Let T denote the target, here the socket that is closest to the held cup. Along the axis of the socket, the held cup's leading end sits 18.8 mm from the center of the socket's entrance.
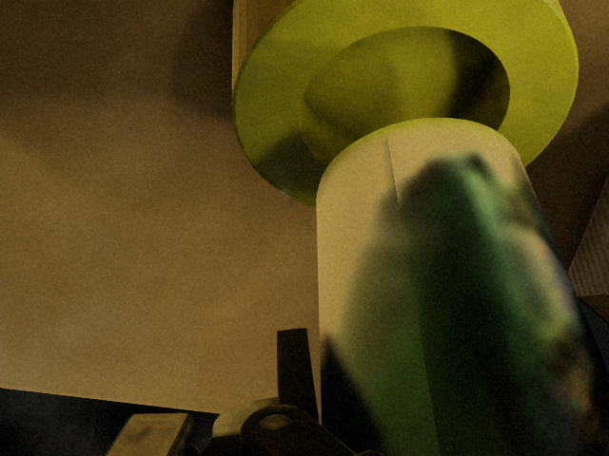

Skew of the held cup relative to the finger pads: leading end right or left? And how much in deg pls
right, 1°

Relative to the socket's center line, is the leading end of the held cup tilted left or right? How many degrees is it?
0°

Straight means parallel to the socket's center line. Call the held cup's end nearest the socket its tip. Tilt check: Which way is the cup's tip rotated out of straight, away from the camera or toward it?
The tip is rotated 4° toward the camera.

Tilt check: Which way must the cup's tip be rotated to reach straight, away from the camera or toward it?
The tip must be rotated 4° away from the camera.

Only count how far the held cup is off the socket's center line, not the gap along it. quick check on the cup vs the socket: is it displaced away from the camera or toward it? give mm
away from the camera, 5.0 mm

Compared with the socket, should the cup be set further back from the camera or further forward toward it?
Further forward
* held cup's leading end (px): x=415, y=178
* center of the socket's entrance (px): x=403, y=113
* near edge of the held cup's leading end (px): x=403, y=116
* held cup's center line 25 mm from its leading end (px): x=432, y=261
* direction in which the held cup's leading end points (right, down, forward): [-0.08, -0.83, 0.56]
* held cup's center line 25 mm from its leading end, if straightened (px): x=431, y=258
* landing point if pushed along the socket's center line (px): x=405, y=126
